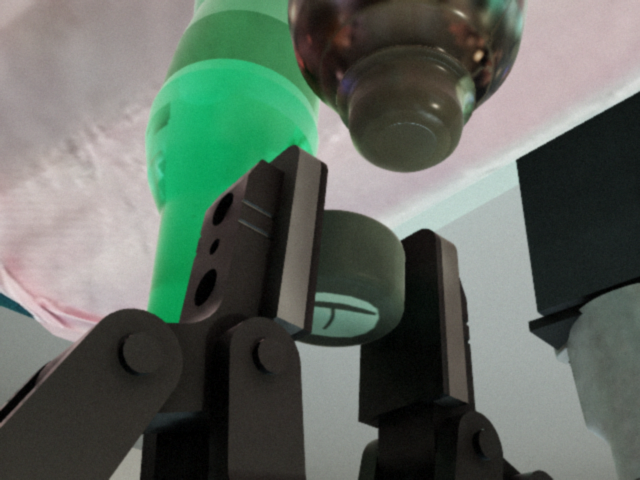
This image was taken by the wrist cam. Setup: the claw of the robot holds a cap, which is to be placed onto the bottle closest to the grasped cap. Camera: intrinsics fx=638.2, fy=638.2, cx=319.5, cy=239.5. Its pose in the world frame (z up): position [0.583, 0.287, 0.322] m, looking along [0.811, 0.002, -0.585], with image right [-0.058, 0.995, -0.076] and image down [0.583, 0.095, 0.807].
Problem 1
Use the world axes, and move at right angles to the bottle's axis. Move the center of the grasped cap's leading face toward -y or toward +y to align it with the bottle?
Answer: +y
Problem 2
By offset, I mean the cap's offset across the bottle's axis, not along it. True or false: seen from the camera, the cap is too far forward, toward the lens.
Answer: False
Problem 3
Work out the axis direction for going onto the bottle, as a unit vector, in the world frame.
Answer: [0.00, 0.00, -1.00]
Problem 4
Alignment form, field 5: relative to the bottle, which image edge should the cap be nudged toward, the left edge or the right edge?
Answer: Right edge
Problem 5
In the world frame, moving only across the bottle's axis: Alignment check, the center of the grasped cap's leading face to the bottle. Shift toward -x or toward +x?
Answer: -x
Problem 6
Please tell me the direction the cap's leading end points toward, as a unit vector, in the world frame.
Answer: [0.00, -0.01, -1.00]
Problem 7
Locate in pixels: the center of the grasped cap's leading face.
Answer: (334, 250)
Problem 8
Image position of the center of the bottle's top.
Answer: (405, 145)
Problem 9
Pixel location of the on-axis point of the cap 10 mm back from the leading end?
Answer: (331, 292)
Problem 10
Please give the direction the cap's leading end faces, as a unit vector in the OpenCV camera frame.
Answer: [0.06, -0.81, 0.59]
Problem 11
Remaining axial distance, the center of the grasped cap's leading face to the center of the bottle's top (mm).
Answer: 28 mm
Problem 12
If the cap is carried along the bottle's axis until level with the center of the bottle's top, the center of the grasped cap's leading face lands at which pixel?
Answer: (341, 152)
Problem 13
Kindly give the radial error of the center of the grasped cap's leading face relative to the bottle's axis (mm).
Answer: 15
